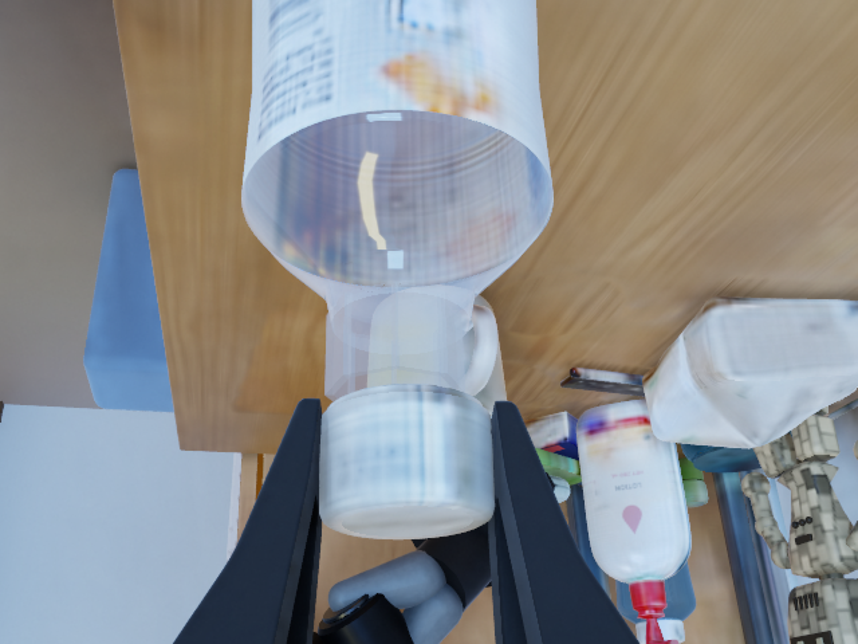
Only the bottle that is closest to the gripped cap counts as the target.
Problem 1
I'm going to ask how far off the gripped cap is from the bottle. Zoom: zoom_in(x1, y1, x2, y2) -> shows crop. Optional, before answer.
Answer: zoom_in(260, 290, 570, 600)
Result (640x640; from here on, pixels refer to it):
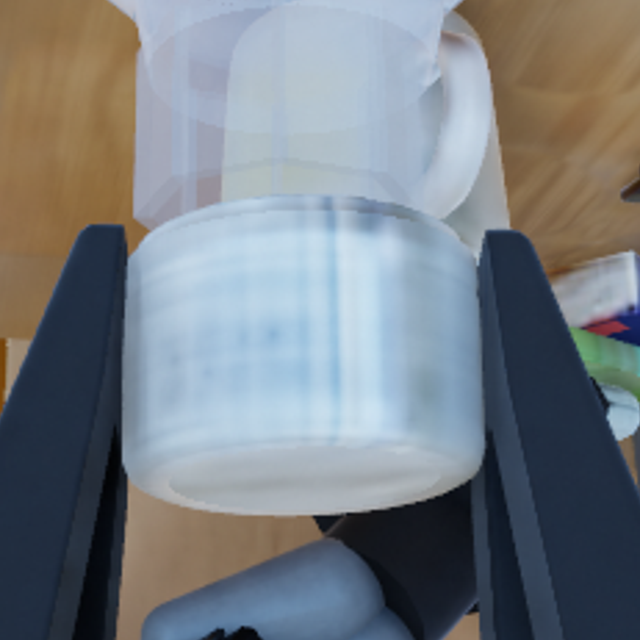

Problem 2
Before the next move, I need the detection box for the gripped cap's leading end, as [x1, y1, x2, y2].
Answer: [136, 188, 460, 302]

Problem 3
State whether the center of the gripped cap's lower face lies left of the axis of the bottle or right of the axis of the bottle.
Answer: right

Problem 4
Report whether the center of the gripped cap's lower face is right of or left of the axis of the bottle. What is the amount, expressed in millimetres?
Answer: 1.6 mm right

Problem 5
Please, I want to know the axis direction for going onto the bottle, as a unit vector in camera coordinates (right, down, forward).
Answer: [-0.03, -0.89, 0.45]

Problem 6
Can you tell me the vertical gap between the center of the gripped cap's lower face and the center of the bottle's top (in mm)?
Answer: 2.4

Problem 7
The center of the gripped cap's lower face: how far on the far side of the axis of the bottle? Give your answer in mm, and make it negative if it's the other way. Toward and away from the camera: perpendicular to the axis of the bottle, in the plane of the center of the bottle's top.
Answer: 1.8

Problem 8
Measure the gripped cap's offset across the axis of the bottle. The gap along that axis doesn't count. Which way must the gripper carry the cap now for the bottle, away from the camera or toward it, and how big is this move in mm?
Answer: Toward the camera, 1.8 mm.

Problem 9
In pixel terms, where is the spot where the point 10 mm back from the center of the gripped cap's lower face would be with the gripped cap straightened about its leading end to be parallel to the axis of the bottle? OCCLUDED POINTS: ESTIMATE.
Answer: (302, 365)

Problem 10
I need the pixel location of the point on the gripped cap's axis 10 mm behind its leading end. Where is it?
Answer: (302, 366)

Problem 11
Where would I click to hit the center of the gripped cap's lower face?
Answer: (299, 249)

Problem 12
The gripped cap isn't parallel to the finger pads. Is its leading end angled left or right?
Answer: left

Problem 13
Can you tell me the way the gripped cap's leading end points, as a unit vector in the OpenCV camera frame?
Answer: [-0.03, -0.90, 0.44]

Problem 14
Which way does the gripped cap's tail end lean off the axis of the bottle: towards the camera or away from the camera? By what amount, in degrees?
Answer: 1° away

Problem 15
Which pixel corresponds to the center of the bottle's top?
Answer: (279, 215)

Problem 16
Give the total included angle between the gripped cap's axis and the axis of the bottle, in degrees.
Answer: 1
